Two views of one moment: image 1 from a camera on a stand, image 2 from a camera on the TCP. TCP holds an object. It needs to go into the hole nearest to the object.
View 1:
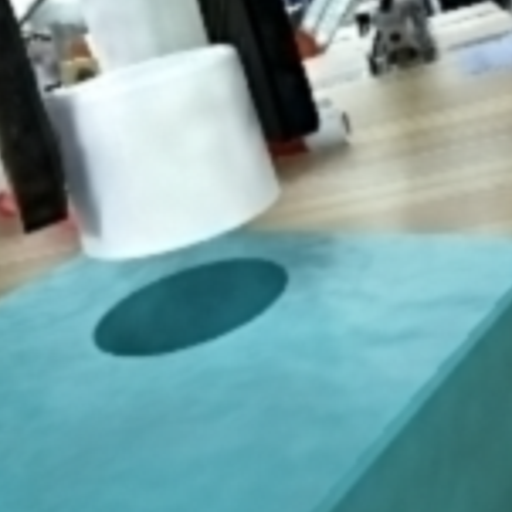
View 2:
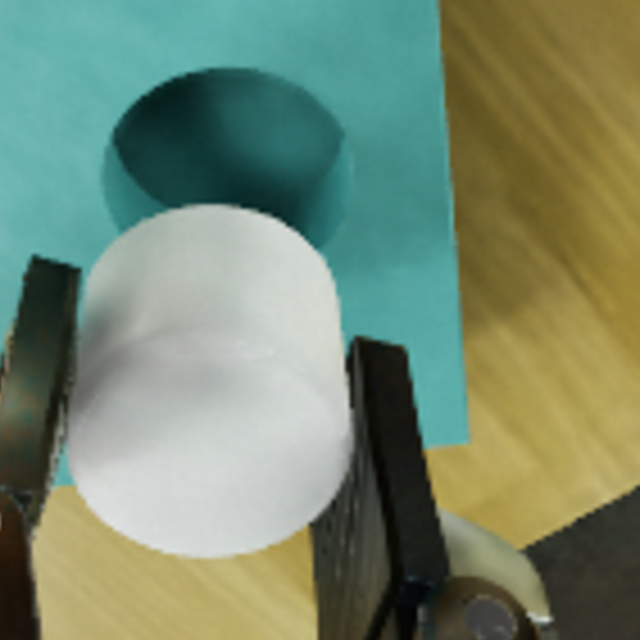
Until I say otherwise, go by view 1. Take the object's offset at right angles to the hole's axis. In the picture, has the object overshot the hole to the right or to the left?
It has overshot to the right.

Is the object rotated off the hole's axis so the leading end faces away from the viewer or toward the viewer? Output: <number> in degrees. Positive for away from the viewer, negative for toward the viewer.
0

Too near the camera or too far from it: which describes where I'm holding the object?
Too near the camera.

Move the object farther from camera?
Yes
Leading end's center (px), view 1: (182, 217)
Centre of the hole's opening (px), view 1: (190, 302)
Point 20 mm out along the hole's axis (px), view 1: (158, 195)
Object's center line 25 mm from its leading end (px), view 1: (141, 74)
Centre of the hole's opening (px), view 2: (227, 179)
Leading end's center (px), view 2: (210, 312)
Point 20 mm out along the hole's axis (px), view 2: (227, 263)
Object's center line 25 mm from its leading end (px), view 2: (209, 451)
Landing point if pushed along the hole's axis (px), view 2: (212, 236)
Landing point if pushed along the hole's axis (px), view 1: (211, 317)

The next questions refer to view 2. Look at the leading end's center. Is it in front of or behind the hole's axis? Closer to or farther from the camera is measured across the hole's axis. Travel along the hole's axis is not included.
Behind

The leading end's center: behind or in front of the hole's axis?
Behind
